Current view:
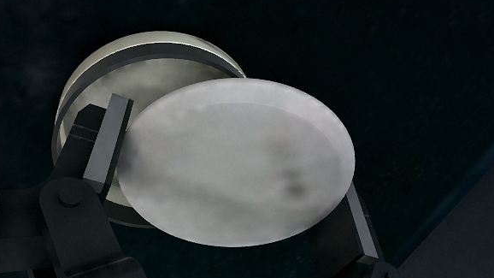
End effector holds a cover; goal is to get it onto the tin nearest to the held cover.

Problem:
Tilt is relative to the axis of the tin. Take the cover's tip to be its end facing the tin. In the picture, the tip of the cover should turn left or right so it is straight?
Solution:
left

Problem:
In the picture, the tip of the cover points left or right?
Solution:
right

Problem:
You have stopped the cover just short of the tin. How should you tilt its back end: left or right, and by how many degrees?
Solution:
Right, 13°

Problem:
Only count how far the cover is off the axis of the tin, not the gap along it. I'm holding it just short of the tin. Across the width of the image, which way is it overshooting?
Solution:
To the right.

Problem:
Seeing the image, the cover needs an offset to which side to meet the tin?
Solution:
The left

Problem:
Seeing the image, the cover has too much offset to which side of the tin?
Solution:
The right

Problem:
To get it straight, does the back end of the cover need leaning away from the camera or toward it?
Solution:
Toward the camera

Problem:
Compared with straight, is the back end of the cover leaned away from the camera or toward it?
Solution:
Away from the camera

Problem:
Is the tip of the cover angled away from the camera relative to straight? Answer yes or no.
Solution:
no
